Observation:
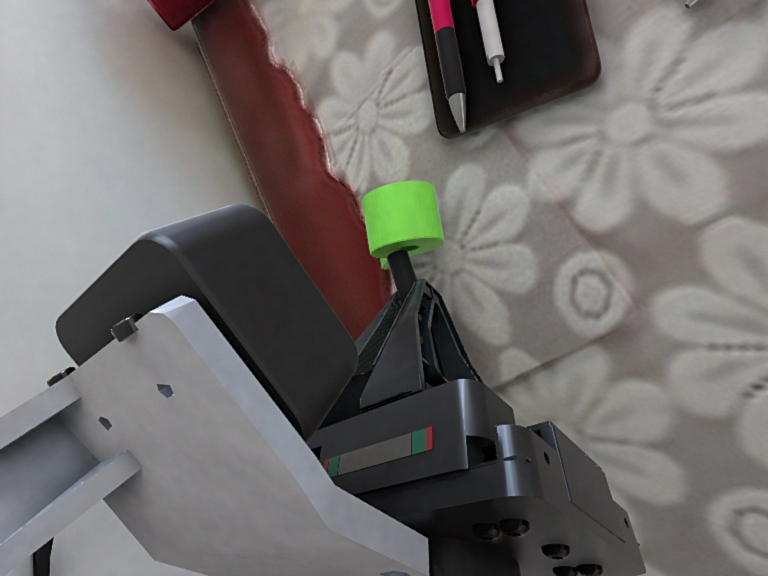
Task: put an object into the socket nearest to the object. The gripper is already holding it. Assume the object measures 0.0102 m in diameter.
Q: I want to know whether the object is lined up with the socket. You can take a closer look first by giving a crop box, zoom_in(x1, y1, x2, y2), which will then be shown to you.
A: zoom_in(360, 210, 460, 310)
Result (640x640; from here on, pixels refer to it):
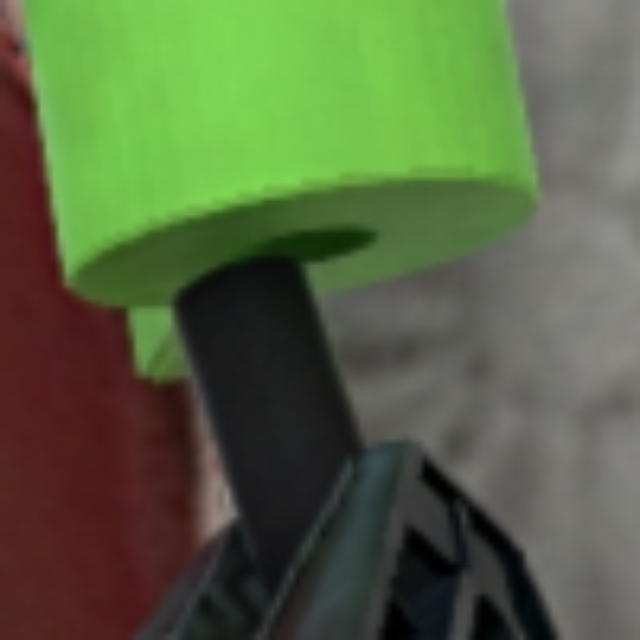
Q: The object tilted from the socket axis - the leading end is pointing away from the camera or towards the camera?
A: Away
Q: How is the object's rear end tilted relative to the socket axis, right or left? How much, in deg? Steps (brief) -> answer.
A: Leading end at [238, 291]
10 mm back along its center line: [279, 415]
If it were straight, that would be at [261, 428]
The difference has a component of 20.6 px right
At about 14.25 px/mm, that's 20.6 / 14.25 = 1.4 mm
Its rear end leans asin(1.4 / 10) = 8° that way, so its leading end points left
=> 8 degrees right
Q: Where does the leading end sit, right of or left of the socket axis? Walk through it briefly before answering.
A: Leading end at [238, 291], socket at [303, 248]
Gap along the axis ≈ 2.8 mm
Pushed straight in, it lands at [231, 253]
Its miss has a component of 71.3 px left
Scale that way ≈ 13.97 px/mm
Offset = 71.3 / 13.97 = 5.1 mm
=> Left
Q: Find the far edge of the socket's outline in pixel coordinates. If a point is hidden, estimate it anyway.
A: [305, 265]
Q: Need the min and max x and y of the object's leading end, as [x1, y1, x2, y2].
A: [169, 254, 306, 327]
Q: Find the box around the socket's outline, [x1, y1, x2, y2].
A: [227, 226, 379, 269]
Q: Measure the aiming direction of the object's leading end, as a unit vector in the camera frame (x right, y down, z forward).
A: [-0.28, -0.89, 0.35]
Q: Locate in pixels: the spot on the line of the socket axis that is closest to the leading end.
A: [309, 285]
